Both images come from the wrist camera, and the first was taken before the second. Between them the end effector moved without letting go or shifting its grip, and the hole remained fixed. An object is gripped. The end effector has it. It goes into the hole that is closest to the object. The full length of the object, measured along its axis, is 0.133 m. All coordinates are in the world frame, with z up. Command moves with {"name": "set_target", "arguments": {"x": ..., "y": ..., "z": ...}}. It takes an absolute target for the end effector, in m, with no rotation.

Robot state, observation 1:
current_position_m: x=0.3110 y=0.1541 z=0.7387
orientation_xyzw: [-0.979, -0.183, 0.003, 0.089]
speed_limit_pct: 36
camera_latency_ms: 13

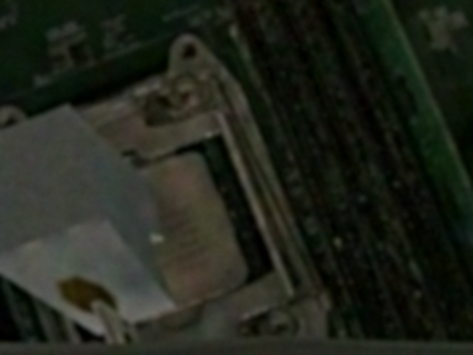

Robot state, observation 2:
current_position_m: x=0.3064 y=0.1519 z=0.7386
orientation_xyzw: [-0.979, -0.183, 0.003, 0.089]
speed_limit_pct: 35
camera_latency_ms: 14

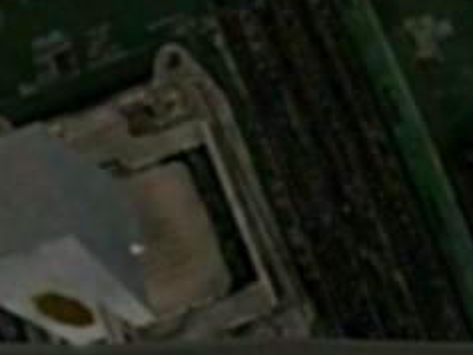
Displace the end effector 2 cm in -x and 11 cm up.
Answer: {"name": "set_target", "arguments": {"x": 0.2864, "y": 0.1519, "z": 0.8486}}
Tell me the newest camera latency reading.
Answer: 14 ms
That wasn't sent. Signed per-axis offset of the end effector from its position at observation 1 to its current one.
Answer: x=-0.0046 y=-0.0022 z=-0.0001
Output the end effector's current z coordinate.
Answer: 0.7386 m
